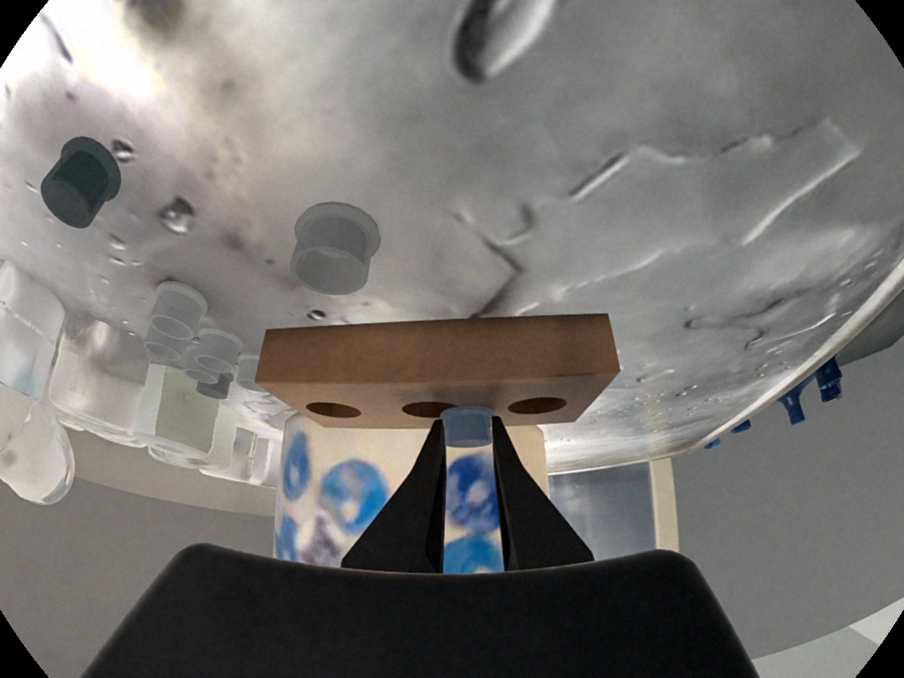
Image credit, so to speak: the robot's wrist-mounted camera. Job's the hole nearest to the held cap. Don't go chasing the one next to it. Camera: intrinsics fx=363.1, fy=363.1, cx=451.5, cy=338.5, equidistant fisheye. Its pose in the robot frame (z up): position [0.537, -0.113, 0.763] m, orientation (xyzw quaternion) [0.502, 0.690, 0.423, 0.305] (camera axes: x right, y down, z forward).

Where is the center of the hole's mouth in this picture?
(431, 410)
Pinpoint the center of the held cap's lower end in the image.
(467, 413)
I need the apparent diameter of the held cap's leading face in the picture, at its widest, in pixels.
54 px
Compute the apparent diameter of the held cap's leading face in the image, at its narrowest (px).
14 px
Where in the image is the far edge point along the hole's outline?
(433, 418)
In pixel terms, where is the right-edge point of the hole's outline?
(462, 410)
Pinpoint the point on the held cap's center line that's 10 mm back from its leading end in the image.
(468, 436)
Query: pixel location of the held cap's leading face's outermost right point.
(494, 412)
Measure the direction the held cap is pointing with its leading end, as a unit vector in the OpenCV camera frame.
[-0.02, -0.89, 0.46]
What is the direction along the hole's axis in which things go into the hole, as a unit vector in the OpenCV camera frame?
[0.00, -0.89, 0.46]
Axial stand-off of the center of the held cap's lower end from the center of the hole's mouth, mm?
1 mm
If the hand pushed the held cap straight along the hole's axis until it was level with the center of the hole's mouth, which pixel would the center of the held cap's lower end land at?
(467, 411)
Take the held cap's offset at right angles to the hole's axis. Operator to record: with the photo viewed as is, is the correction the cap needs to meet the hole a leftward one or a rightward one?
Leftward
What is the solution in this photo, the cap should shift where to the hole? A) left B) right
A
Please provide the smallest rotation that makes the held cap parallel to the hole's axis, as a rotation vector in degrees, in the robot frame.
[1, 0, 0]
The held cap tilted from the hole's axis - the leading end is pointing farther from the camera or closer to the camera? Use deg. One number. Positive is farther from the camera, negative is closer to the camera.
0
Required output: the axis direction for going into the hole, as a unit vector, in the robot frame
[0.00, 0.00, -1.00]
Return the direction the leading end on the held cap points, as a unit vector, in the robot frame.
[0.01, -0.02, -1.00]
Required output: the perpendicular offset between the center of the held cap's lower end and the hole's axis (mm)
15 mm
